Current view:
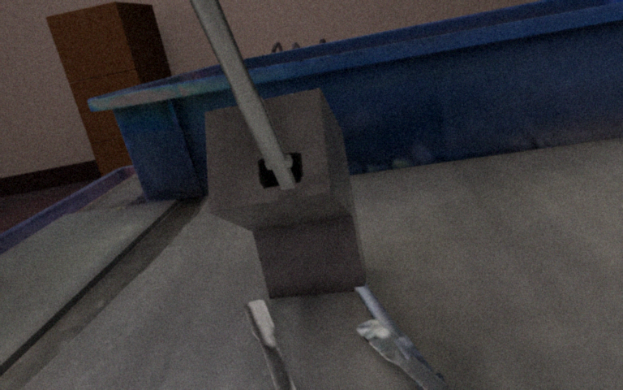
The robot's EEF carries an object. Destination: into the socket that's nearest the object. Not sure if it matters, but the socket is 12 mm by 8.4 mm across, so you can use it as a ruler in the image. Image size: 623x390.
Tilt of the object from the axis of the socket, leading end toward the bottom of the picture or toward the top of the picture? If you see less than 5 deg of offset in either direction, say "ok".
Down
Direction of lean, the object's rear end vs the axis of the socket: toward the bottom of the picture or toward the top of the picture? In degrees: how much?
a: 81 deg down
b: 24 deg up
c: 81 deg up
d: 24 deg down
b
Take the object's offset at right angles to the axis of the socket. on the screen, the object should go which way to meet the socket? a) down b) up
b
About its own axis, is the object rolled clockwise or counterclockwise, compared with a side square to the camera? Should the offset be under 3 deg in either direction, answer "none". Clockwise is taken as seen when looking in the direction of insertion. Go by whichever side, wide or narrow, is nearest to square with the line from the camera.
Clockwise
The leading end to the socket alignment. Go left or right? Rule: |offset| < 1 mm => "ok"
Left
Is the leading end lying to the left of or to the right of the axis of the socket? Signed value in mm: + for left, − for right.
-3.4
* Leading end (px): (288, 185)
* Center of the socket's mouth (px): (280, 170)
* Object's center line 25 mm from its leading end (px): (260, 121)
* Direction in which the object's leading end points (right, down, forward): [0.24, 0.60, 0.77]
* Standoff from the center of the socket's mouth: 2.9 mm
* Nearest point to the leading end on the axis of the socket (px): (277, 167)
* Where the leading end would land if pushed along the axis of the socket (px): (291, 187)
